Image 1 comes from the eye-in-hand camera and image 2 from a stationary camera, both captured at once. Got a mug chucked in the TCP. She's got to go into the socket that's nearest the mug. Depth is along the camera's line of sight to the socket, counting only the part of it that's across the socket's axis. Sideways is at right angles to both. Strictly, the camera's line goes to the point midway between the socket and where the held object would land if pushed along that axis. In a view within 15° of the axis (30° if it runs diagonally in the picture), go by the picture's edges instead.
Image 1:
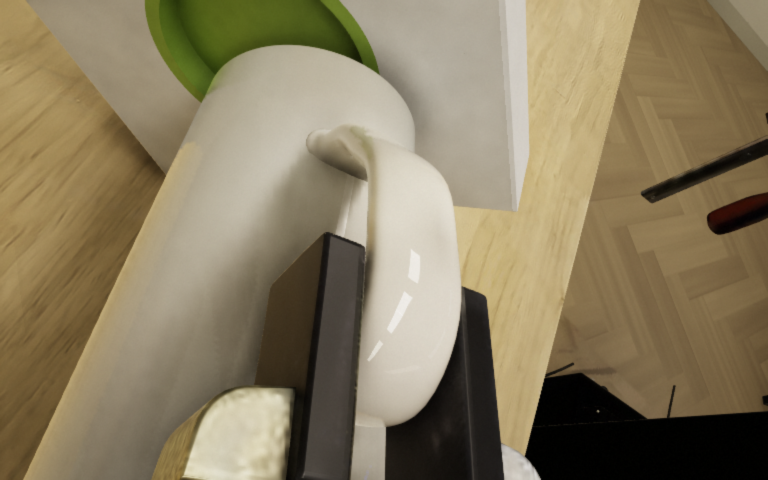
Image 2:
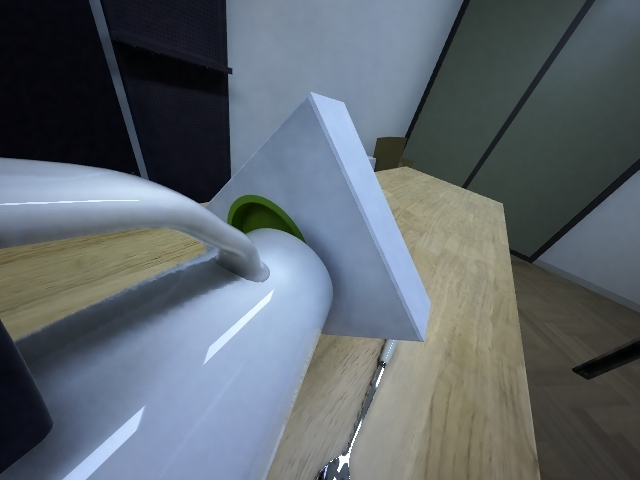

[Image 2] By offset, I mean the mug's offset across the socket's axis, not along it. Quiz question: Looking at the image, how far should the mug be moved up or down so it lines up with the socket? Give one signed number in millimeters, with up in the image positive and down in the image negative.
+19.9 mm

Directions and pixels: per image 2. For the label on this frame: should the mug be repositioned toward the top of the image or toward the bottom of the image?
Top

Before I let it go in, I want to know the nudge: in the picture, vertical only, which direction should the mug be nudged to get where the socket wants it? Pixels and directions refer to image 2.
Up

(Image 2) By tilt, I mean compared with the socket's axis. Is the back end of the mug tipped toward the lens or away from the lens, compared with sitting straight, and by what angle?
Toward the lens, 8°

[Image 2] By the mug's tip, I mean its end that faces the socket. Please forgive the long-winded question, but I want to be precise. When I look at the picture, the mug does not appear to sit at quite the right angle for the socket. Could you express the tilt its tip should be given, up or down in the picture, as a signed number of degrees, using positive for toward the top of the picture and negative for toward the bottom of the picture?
-6°

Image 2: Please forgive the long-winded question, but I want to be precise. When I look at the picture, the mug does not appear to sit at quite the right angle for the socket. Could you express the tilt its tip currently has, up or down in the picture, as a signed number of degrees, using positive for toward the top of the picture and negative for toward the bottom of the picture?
+6°

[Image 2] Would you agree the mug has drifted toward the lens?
Yes

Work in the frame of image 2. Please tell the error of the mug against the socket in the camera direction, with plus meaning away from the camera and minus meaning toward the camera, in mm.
-12.4 mm

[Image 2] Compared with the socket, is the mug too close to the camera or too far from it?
Too close
